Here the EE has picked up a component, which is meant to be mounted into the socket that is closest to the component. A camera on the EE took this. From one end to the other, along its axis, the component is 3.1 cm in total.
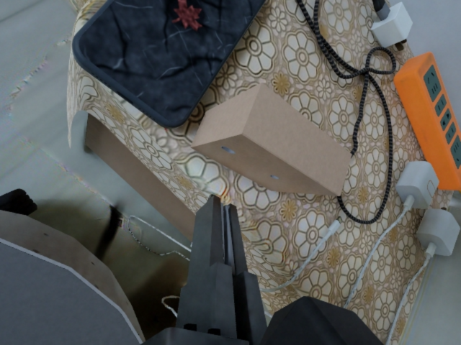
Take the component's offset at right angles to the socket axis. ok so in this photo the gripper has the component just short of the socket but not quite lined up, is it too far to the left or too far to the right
too far to the right

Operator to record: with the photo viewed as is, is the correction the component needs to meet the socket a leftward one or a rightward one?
Leftward
